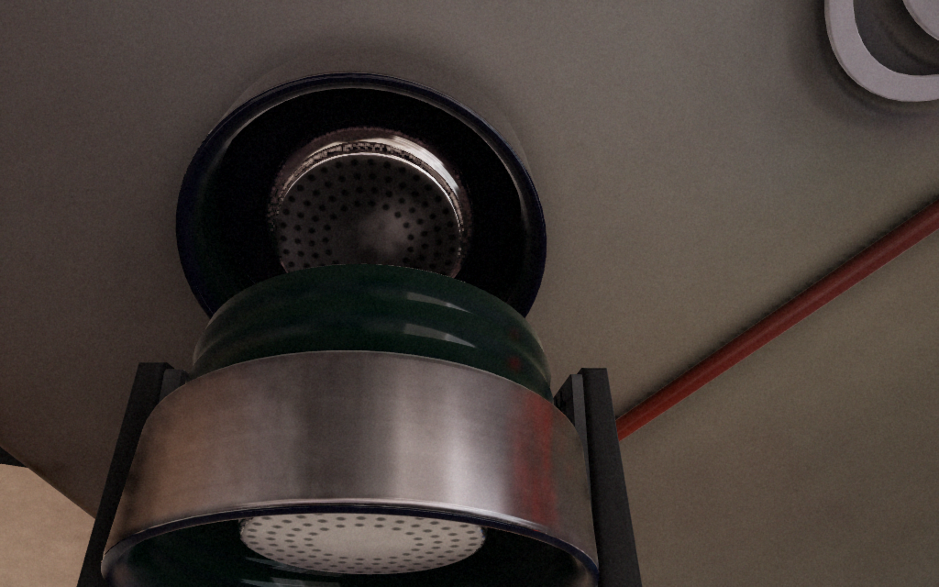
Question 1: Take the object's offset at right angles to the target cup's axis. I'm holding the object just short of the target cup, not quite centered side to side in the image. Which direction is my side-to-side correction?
Leftward.
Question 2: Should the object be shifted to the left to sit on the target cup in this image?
Yes
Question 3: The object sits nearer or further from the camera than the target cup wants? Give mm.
Further, 13.2 mm.
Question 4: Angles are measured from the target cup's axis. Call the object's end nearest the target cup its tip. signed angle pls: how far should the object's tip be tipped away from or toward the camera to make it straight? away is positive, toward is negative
+19.0°
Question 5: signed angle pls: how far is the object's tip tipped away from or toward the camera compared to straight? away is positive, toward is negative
-19.0°
